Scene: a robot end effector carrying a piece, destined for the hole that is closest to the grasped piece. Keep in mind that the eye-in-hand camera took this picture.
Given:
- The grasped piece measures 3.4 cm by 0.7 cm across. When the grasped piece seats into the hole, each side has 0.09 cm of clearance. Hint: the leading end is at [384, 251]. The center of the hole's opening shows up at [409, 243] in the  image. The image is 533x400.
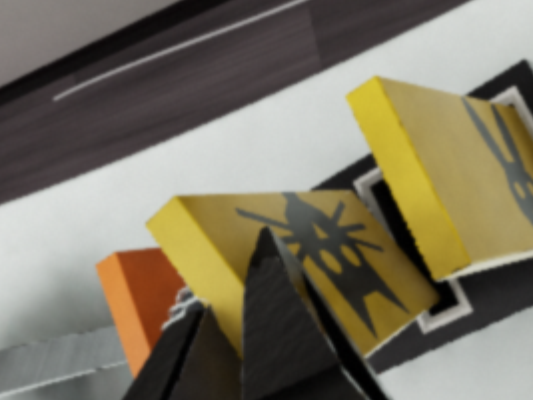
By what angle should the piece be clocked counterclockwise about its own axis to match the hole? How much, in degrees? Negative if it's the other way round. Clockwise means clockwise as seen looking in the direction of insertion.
-13
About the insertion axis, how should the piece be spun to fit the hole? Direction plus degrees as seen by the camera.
CW 13°
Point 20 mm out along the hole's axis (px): [372, 249]
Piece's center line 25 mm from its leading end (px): [357, 260]
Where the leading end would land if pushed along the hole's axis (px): [393, 249]
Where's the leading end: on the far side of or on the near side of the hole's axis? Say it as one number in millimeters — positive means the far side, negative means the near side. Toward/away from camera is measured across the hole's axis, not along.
4.7
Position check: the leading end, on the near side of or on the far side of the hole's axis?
Far side
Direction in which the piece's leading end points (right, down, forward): [0.37, 0.06, 0.93]
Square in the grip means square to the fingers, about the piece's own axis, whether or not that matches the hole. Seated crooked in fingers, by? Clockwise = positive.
-13°
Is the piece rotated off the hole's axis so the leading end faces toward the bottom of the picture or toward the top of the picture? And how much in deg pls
2° up
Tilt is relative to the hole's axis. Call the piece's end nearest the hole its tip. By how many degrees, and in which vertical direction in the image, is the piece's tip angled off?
2° up
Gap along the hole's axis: 4.7 mm
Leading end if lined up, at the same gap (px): [401, 244]
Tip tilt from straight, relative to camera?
13° away from the camera.
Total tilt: 13°
